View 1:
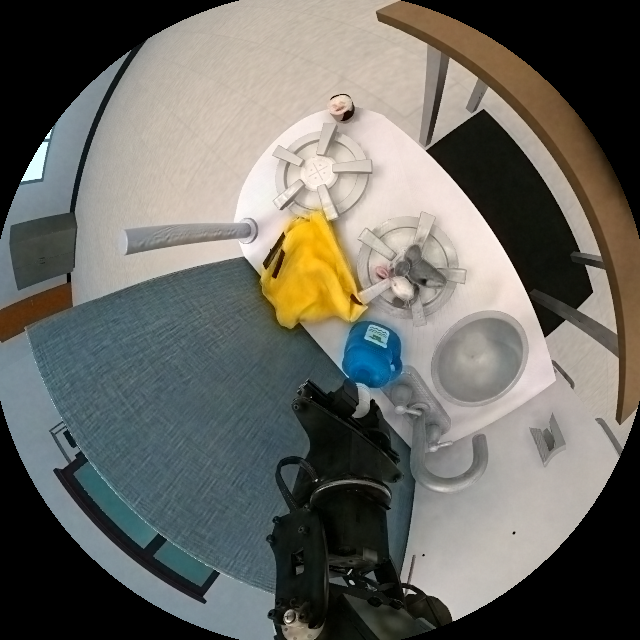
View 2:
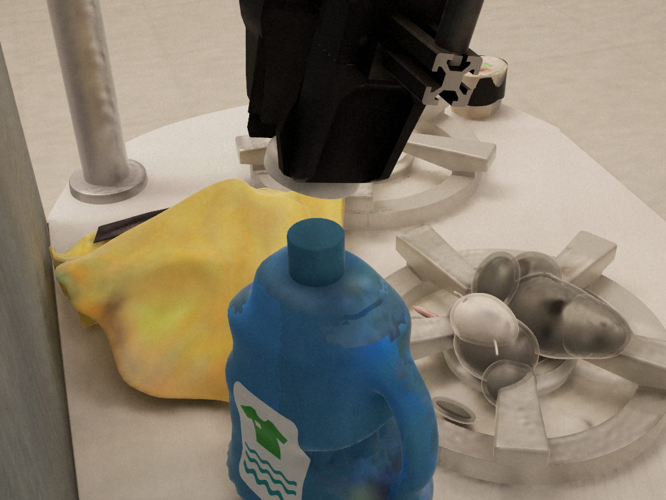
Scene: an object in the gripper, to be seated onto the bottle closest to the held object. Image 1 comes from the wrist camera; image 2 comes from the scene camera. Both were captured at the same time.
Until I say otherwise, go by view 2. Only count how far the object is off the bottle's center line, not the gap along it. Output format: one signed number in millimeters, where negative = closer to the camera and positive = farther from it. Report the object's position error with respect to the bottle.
-1

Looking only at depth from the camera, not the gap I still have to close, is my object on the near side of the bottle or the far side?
It's on the near side.

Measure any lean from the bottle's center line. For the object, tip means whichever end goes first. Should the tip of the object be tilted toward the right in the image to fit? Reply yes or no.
yes

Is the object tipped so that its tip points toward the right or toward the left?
Its tip points toward the left.

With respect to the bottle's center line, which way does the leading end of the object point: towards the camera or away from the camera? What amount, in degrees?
3 deg towards
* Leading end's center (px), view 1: (356, 394)
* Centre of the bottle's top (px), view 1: (361, 382)
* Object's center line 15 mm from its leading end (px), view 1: (357, 403)
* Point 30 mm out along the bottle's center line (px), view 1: (354, 402)
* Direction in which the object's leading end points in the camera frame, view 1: [0.11, -0.18, 0.98]
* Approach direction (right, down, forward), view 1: [0.34, -0.33, 0.88]
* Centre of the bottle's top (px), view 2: (315, 232)
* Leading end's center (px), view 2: (311, 174)
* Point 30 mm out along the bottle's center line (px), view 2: (311, 131)
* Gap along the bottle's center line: 18 mm
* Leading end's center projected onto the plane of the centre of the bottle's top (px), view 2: (313, 234)
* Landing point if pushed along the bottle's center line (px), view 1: (360, 383)
